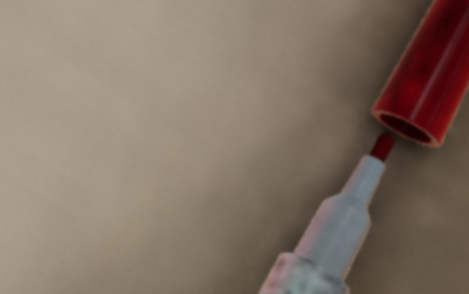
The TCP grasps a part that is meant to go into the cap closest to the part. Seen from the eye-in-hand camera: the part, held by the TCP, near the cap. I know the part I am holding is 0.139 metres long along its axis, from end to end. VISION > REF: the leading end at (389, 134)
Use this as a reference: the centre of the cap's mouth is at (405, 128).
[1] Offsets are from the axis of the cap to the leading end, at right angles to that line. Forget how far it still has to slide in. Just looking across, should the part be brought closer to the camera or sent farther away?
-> farther away

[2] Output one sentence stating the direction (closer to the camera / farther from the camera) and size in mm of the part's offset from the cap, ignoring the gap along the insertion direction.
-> The part is 3.6 mm closer to the camera.

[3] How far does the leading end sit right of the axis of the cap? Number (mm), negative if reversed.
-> -2.4

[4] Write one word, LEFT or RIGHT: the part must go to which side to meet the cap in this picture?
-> RIGHT

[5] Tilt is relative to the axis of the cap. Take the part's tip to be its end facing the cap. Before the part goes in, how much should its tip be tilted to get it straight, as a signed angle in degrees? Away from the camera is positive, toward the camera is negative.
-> -12.2°

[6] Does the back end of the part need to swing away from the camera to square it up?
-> Yes

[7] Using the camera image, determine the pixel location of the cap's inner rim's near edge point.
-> (408, 122)

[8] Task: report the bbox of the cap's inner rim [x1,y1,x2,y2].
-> [379, 114, 431, 142]

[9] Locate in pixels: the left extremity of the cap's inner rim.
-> (379, 115)

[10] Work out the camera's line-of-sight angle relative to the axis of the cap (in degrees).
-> 77.4 degrees

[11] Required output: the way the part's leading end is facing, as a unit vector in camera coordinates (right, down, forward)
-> [0.46, -0.82, 0.33]

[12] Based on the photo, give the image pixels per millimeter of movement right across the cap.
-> 4.6

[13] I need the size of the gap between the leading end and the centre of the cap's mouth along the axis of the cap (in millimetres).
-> 3.6 mm

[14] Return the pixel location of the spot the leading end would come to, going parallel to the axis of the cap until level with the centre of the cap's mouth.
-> (397, 120)
